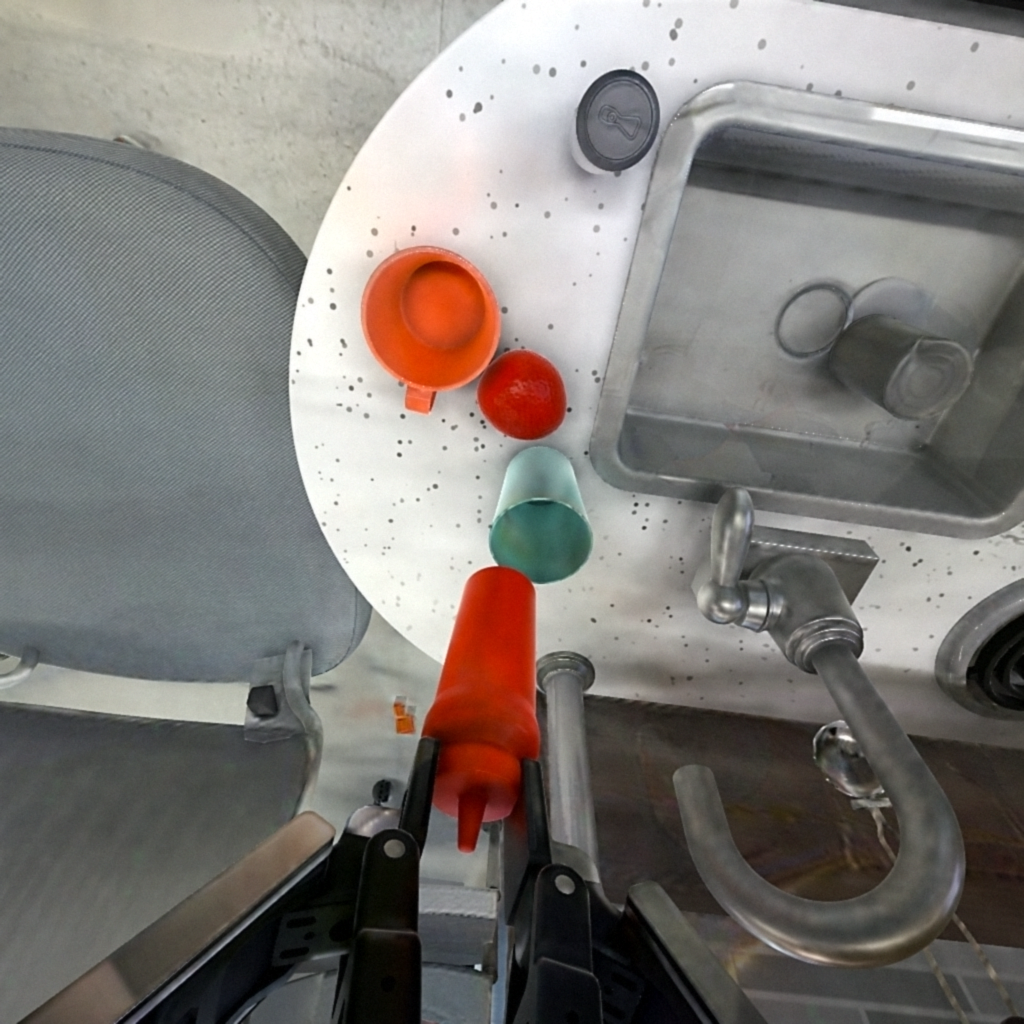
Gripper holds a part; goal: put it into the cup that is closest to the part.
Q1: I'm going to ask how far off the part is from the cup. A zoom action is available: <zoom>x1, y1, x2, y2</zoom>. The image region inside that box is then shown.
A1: <zoom>340, 370, 770, 800</zoom>
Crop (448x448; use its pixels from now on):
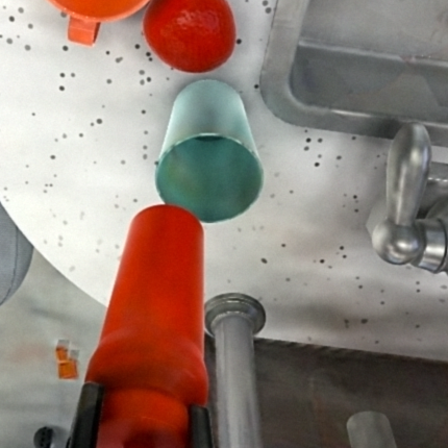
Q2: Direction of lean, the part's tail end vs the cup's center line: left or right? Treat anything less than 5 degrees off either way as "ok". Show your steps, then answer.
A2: Leading end at (166, 232)
50 mm back along its center line: (153, 329)
If it were straight, that would be at (158, 328)
The difference has a component of 4.5 px left
At about 2.98 px/mm, that's 4.5 / 2.98 = 1.5 mm
Its tail end leans asin(1.5 / 50) = 2° that way, so its leading end points right
Final answer: ok
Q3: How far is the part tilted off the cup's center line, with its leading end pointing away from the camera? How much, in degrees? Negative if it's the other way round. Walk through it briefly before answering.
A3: If it were straight, the part would be seen about 40° from end-on
It's seen about 41° from end-on
Its tail end leans 41 - 40 = 1° farther from the camera, so its leading end points closer to the camera
Final answer: -1
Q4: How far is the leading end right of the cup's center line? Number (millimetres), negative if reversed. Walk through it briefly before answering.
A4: Leading end at (166, 232), cup at (209, 180)
Gap along the axis ≈ 26.3 mm
Pushed straight in, it lands at (169, 194)
Its miss has a component of 38.5 px left
Scale that way ≈ 2.24 px/mm
Offset = 38.5 / 2.24 = 17.2 mm
Final answer: -17.2
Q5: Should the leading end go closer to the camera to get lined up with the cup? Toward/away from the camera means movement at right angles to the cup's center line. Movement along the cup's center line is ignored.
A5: yes
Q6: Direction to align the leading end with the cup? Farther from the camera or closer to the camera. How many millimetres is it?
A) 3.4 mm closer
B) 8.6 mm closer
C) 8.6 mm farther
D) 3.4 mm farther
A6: B
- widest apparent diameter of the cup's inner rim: 103 px
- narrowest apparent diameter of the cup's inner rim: 85 px
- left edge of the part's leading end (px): (129, 230)
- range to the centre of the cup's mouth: 25.0 cm
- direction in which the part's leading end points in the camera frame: [0.07, -0.53, 0.85]
